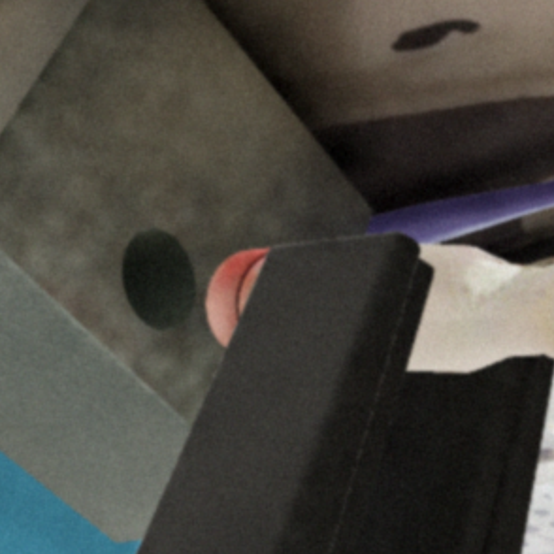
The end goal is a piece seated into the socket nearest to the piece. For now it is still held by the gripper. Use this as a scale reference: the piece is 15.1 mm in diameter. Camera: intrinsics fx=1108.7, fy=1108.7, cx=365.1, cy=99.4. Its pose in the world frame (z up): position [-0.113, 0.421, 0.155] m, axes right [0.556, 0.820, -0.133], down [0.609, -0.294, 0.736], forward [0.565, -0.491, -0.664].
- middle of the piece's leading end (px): (245, 302)
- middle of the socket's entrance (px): (160, 279)
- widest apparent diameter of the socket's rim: 105 px
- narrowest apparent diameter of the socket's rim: 72 px
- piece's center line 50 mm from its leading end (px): (494, 309)
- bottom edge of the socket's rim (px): (173, 330)
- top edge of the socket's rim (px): (147, 228)
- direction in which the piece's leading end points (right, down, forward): [-0.63, 0.12, 0.77]
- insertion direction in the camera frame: [-0.82, 0.29, 0.49]
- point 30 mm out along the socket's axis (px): (305, 236)
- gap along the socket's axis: 24.5 mm
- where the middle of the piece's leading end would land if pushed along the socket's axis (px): (123, 334)
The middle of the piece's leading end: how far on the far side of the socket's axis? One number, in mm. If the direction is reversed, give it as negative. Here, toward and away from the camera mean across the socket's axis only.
-11.1
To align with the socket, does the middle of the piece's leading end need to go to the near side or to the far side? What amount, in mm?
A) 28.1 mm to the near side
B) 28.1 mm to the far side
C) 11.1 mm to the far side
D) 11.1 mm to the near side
C
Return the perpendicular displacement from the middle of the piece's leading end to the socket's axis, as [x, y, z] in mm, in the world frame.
[3.8, 0.0, -12.5]
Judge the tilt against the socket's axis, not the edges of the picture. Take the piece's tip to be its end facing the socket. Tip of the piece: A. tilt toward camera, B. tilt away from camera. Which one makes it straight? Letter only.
A
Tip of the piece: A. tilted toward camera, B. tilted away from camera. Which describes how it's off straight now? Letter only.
B
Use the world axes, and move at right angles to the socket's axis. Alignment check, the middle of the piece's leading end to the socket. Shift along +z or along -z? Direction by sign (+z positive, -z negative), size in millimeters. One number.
-12.5
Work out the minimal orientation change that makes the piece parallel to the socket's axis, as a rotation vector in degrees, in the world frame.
[-20, 0, -9]
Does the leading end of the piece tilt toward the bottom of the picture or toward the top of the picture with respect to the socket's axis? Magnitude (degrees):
up, 8°
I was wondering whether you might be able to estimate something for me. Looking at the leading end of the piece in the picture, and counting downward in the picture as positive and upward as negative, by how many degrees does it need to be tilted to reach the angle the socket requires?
+8°
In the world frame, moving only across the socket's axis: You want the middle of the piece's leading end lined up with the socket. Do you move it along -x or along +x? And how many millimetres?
+x, 3.8 mm
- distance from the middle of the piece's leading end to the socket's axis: 13.0 mm
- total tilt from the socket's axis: 22°
